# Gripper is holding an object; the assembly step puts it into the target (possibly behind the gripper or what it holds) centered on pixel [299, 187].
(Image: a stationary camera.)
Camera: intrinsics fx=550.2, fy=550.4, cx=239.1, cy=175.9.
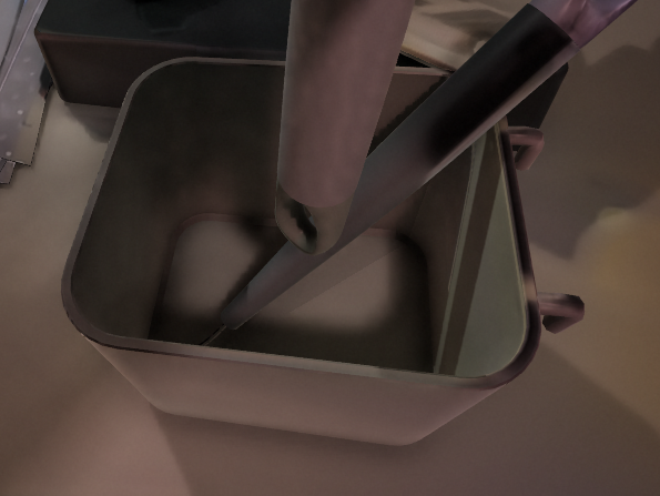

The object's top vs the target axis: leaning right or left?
right
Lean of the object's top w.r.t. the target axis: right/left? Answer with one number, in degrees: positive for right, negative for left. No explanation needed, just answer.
+3
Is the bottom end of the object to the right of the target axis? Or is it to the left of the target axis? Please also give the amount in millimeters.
right, 2 mm
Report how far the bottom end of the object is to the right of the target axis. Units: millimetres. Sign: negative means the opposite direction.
+2
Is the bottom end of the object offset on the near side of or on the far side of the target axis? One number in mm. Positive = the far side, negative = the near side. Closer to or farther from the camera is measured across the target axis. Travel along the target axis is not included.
-13
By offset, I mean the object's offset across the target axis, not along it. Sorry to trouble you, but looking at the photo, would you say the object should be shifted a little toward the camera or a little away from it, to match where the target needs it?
away
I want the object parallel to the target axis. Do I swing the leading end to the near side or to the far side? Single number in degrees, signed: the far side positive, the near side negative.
-1
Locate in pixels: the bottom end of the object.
(304,239)
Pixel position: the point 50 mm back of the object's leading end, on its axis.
(338,63)
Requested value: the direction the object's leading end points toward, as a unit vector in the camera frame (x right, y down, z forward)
[0.01, 0.55, 0.84]
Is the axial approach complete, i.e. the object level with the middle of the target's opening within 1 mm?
yes
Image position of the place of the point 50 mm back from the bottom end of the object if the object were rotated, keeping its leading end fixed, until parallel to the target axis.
(319,57)
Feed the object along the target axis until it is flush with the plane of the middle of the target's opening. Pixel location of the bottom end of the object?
(304,239)
